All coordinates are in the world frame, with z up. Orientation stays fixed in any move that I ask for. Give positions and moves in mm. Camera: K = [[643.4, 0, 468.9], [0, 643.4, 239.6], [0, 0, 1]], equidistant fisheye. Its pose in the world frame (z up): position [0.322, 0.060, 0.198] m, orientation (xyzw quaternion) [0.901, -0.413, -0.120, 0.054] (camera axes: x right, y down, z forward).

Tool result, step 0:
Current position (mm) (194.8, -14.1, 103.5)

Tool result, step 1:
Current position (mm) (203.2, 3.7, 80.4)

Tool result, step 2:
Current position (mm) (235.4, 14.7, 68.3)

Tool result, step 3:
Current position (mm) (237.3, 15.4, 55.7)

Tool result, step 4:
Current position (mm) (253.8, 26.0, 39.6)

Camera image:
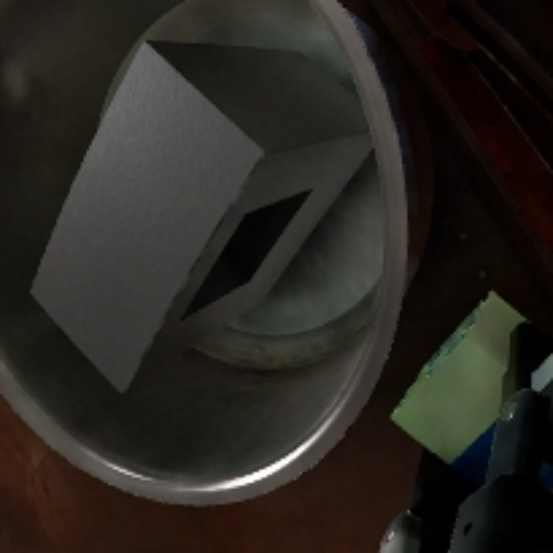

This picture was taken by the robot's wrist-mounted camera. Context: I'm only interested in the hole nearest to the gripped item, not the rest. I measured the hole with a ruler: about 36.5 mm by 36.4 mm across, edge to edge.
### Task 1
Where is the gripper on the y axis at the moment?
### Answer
26.0

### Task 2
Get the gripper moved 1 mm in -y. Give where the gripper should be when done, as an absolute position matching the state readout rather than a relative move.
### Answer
(253.8, 25.0, 39.6)

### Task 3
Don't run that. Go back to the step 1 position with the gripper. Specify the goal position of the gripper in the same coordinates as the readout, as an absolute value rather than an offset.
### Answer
(203.2, 3.7, 80.4)
